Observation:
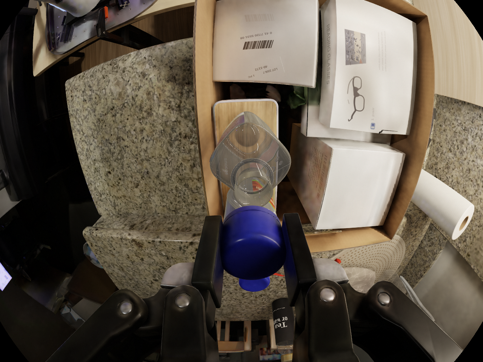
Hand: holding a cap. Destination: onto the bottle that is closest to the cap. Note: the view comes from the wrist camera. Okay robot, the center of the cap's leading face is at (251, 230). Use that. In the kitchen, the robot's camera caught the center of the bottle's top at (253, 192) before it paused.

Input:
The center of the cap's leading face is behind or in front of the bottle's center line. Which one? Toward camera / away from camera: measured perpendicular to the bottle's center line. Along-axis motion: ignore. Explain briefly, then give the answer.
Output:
Leading end at (251, 230), bottle at (253, 192)
Gap along the axis ≈ 33.2 mm
Pushed straight on, it lands at (249, 197)
Its miss has a component of 4.8 px away from the viewer
Scale that way ≈ 1.33 px/mm
Offset = 4.8 / 1.33 = 3.6 mm
Answer: Behind

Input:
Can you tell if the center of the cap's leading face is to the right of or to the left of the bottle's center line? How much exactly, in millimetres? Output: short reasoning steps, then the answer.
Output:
Leading end at (251, 230), bottle at (253, 192)
Gap along the axis ≈ 33.2 mm
Pushed straight on, it lands at (249, 197)
Its miss has a component of 4.8 px to the left
Scale that way ≈ 1.53 px/mm
Offset = 4.8 / 1.53 = 3.1 mm
Answer: Left, 3.1 mm

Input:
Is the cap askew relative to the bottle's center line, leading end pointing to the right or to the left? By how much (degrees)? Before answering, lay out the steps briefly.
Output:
Leading end at (251, 230)
20 mm back along its center line: (252, 259)
If it were straight, that would be at (253, 259)
The difference has a component of 0.6 px to the left
At about 2.33 px/mm, that's 0.6 / 2.33 = 0.3 mm
Its rear end leans asin(0.3 / 20) = 1° that way, so its leading end points to the right
Answer: Right, 1 deg
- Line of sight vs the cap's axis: 39 deg
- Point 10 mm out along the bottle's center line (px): (254, 200)
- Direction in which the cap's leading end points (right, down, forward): [0.02, -0.41, 0.91]
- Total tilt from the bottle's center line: 2 deg
